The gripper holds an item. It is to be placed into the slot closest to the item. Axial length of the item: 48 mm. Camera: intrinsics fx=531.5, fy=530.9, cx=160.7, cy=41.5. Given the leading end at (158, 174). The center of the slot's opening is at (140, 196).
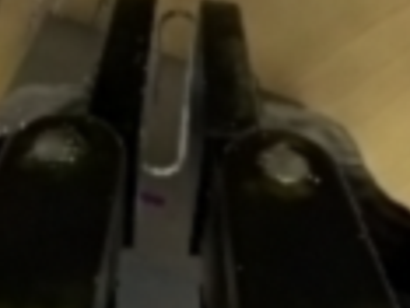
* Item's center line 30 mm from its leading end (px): (170, 48)
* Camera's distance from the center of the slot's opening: 12.8 cm
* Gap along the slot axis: 14 mm
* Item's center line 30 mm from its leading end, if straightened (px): (219, 60)
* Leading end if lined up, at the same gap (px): (163, 152)
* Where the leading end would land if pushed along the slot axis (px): (134, 219)
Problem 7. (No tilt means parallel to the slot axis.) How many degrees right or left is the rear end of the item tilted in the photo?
17° left.
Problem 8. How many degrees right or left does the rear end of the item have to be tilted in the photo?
17° right.
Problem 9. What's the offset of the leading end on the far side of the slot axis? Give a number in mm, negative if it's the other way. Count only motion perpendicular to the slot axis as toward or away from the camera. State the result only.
-7
